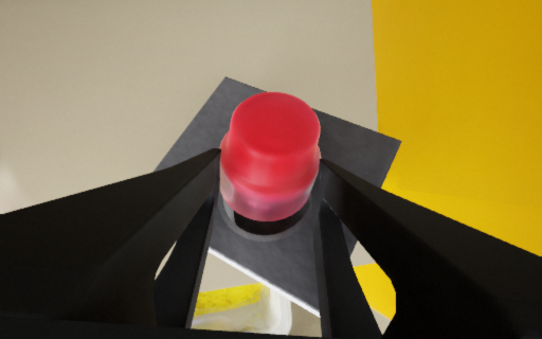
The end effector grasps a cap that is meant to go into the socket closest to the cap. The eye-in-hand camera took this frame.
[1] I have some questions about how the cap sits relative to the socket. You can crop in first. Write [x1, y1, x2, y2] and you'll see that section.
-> [160, 100, 380, 320]
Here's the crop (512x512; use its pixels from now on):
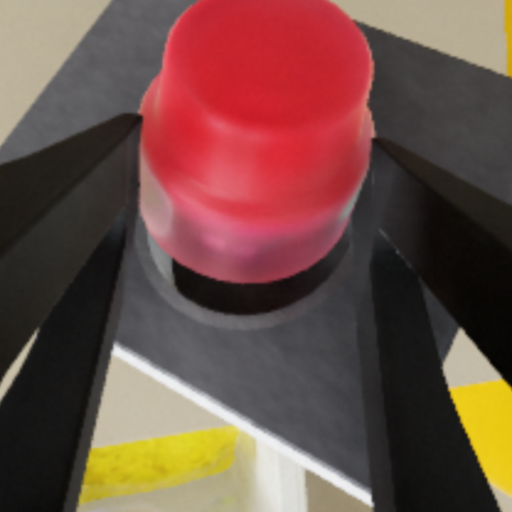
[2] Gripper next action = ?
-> Tilt the cap's tail end 16° left and 8° closer to the camera, pivoting on its leading end. Shift the cap 0.5 mm closer to the camera. Then slide it straight in.
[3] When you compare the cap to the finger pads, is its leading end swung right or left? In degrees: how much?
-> 0°
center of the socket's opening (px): (250, 208)
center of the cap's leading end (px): (246, 186)
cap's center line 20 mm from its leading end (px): (260, 99)
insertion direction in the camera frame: [0.12, 0.45, 0.89]
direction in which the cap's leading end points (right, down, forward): [-0.11, 0.62, 0.77]
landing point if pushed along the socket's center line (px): (252, 205)
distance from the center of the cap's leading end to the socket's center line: 0.7 mm
